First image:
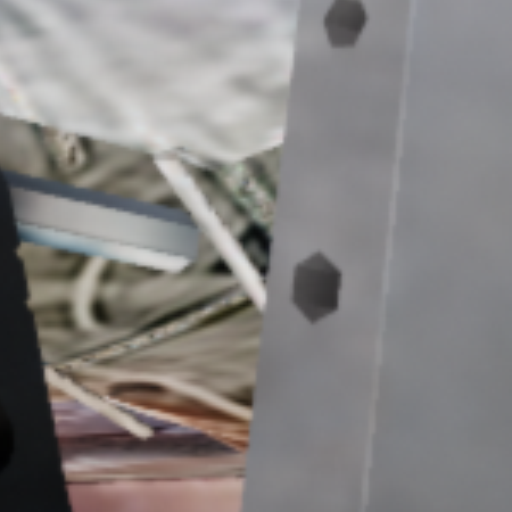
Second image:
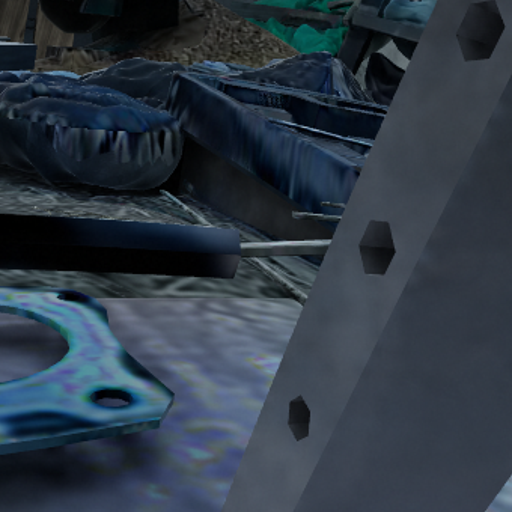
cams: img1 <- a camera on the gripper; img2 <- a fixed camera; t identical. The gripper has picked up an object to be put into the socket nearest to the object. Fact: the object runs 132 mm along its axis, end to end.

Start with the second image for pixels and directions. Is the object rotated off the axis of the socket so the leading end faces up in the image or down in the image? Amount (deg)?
down, 1°
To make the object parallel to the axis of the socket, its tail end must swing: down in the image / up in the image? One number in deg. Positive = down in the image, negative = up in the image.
1
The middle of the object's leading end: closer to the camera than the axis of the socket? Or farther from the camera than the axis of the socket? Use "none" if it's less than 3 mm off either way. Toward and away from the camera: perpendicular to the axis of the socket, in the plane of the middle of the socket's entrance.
none
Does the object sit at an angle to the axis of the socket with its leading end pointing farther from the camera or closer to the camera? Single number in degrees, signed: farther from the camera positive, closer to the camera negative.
-3
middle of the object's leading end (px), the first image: (179, 241)
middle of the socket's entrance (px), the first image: (315, 287)
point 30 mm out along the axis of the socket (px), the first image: (78, 240)
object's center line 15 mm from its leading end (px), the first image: (59, 215)
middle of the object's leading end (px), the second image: (230, 253)
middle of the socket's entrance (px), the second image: (376, 248)
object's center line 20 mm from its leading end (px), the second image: (41, 242)
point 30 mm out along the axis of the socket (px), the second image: (125, 233)
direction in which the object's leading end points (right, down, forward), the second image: [0.85, -0.02, 0.53]
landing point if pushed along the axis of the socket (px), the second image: (371, 261)
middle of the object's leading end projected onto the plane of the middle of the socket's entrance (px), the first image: (316, 269)
